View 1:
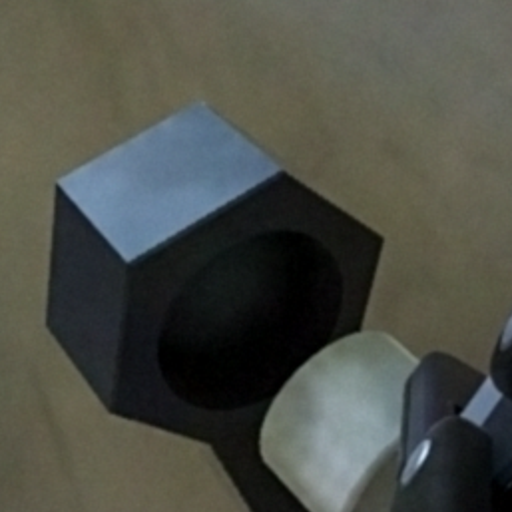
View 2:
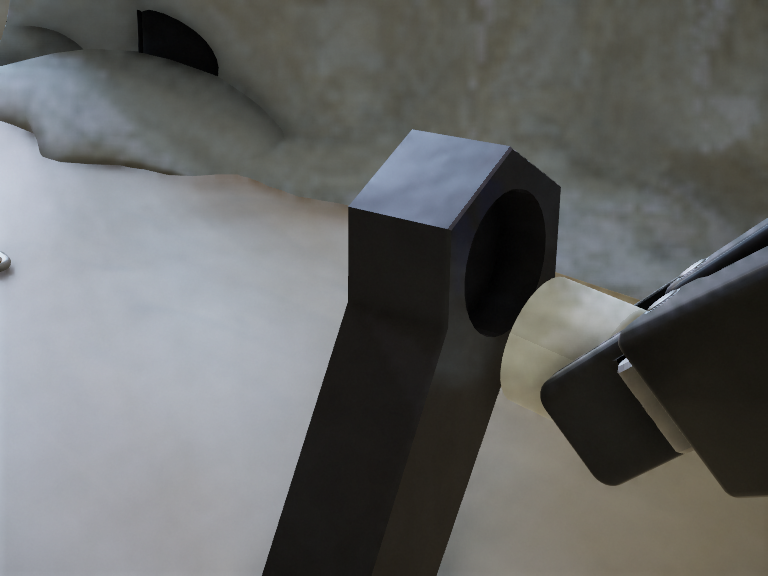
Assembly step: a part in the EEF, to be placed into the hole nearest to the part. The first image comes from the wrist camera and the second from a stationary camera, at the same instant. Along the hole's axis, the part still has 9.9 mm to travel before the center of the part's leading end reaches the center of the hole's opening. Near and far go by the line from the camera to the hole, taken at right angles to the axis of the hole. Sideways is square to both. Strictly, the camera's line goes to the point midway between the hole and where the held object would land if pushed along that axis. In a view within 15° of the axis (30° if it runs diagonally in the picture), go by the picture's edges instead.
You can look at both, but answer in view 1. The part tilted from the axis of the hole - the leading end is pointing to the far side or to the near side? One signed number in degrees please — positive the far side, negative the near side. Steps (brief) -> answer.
Leading end at x=333, y=403
10 mm back along its center line: x=376, y=446
If it were straight, that would be at x=372, y=443
The difference has a component of 5.6 px to the far side
At about 4.11 px/mm, that's 5.6 / 4.11 = 1.4 mm
Its tail end leans asin(1.4 / 10) = 8° that way, so its leading end points to the near side
=> -8
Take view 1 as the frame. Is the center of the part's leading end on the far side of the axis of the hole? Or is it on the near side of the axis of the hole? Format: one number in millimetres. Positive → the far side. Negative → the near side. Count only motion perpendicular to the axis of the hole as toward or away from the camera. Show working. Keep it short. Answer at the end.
View 1: leading end at x=333, y=403, hole at x=254, y=324
View 2: leading end at x=538, y=339, hole at x=506, y=263
Let g be the gap along the axis, d the offset away from view 1's camera, and s the offset to the right in view 1
s ≈ 0.2 mm
In view 1 it looks 16.2 mm out along the axis: 0.71 g + 0.7 d = 16.2
In view 2 it looks 12.9 mm across the axis (down is positive): 0.99 d - 0.11 s = 12.9
Solving: g = 9.9 mm, d = 13.1 mm
=> 13.1
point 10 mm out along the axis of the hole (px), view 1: x=291, y=362
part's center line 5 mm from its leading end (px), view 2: x=560, y=349
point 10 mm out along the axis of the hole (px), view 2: x=551, y=274
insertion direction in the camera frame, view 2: [-0.79, -0.22, 0.57]
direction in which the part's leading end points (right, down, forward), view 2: [-0.77, -0.35, 0.53]
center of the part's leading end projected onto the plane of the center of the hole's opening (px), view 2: x=495, y=327
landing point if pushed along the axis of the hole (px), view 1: x=298, y=366
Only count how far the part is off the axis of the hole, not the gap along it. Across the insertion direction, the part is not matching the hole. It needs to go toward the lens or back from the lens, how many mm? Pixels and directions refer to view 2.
Toward the lens, 2.0 mm.
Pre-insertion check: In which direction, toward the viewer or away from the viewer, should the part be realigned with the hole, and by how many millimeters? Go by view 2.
Toward the viewer, 2.0 mm
